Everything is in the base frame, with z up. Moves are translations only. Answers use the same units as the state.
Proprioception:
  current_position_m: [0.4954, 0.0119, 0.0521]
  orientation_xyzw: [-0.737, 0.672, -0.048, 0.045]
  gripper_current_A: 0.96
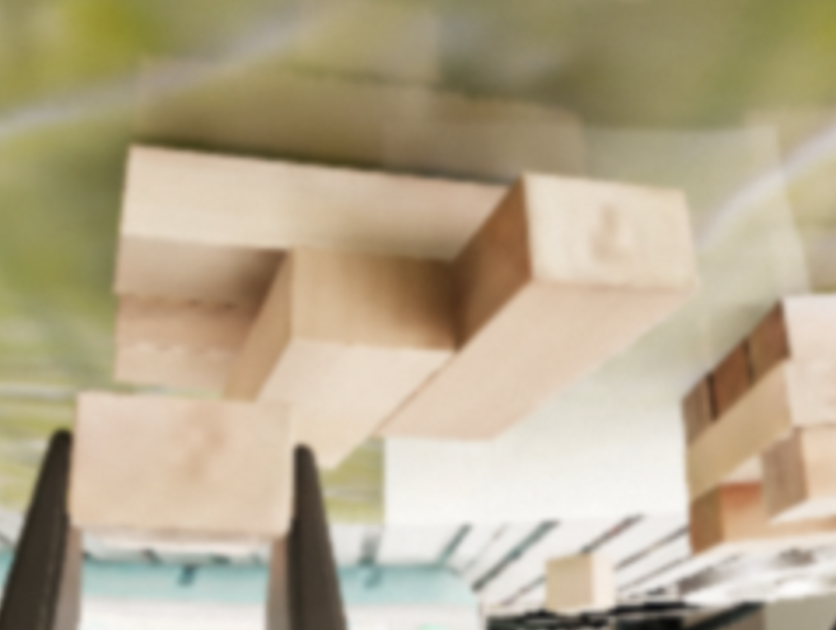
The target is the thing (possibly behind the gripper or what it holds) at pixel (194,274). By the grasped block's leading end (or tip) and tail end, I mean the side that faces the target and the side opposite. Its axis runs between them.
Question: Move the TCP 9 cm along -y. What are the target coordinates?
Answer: [0.4954, -0.0781, 0.0521]
